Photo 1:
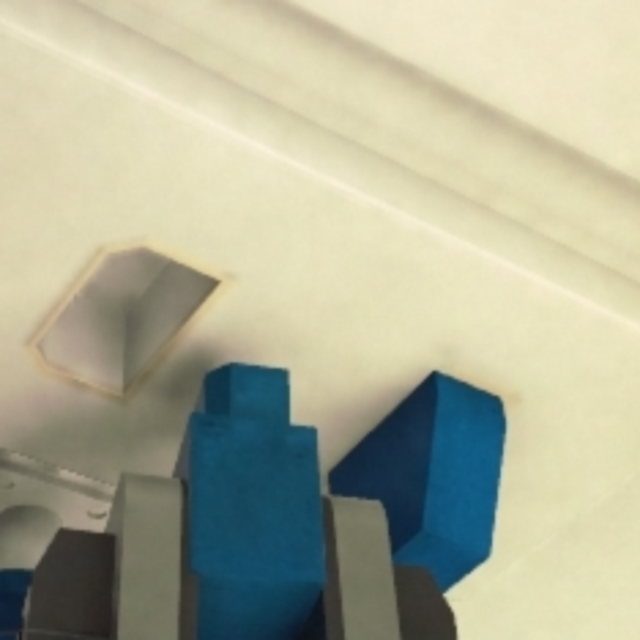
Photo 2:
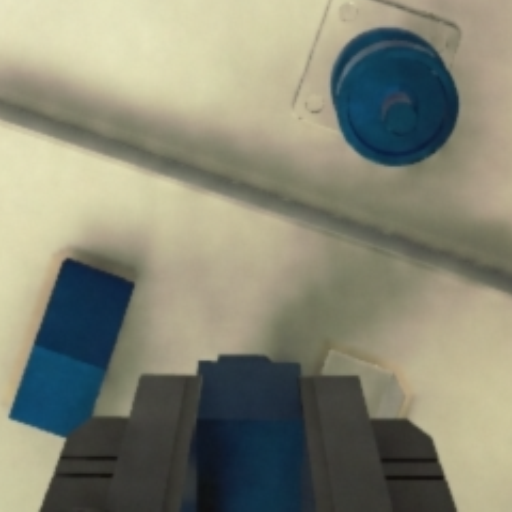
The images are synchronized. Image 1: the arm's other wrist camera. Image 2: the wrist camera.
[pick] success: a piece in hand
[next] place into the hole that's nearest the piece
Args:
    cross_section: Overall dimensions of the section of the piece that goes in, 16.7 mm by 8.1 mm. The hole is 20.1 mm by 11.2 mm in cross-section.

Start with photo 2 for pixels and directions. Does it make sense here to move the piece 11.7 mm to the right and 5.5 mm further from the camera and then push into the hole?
No. Roll the piece 19° clockwise, as seen from its back end. Then make that move, and push it straight in.
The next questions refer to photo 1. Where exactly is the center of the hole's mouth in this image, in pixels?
(121, 322)
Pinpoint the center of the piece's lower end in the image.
(231, 417)
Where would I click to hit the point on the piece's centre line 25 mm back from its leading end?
(234, 632)
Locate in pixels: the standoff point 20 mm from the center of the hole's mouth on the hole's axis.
(116, 484)
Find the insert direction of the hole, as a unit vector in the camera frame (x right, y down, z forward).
[-0.06, -0.76, 0.64]
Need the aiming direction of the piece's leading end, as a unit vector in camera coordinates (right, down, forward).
[-0.05, -0.76, 0.65]
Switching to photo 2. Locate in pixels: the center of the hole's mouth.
(344, 434)
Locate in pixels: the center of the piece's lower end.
(250, 418)
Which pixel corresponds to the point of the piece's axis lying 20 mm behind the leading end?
(250, 489)
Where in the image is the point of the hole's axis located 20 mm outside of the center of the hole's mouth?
(354, 503)
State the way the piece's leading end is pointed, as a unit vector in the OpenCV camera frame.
[0.01, -0.19, 0.98]
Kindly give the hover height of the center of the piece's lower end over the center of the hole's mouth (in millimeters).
6.5 mm
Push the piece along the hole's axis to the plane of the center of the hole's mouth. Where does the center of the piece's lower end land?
(250, 399)
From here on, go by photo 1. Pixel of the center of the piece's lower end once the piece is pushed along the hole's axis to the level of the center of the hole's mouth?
(230, 368)
